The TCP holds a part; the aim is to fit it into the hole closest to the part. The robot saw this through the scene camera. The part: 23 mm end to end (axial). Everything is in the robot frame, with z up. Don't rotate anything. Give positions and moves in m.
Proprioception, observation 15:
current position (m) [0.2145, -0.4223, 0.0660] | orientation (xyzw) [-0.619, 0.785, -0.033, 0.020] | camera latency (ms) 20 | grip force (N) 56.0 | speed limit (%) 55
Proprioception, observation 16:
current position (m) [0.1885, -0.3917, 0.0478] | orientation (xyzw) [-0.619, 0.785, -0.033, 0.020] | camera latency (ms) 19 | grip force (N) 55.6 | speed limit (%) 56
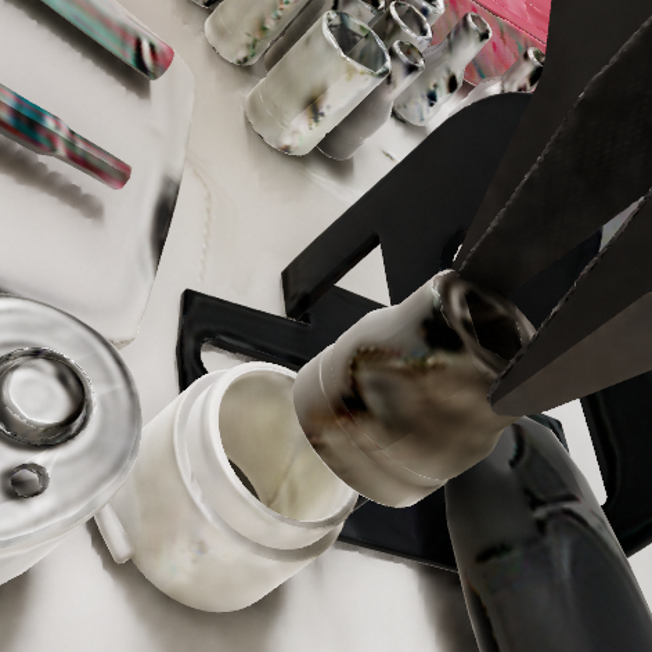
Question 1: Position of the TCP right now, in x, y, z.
[0.1885, -0.3917, 0.0478]

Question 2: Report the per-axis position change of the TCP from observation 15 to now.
[-0.0260, 0.0306, -0.0182]

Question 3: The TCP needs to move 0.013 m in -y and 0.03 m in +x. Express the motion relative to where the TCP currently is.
[0.0300, -0.0130, 0.0000]

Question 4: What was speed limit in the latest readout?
56%
